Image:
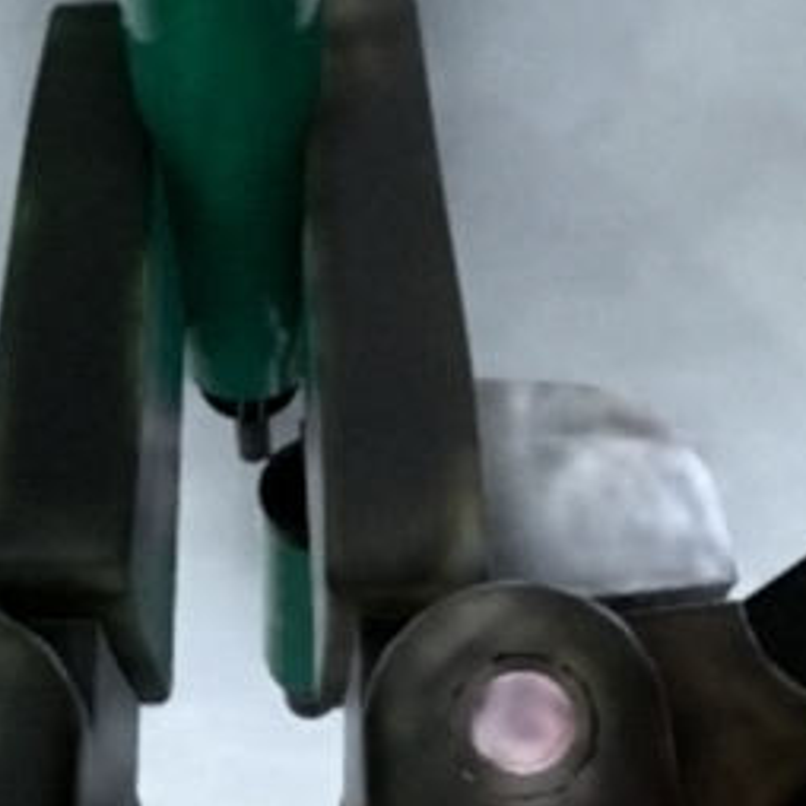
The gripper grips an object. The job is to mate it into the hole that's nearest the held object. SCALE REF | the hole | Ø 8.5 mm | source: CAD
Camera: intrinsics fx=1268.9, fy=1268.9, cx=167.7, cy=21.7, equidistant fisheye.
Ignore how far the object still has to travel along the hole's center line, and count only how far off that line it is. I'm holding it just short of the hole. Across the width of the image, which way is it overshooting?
To the left.
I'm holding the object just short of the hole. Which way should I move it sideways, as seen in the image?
Right.
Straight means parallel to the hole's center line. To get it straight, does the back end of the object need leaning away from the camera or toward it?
Away from the camera
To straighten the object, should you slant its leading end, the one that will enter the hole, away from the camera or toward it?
toward
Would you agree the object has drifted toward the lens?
No
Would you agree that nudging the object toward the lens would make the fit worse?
No
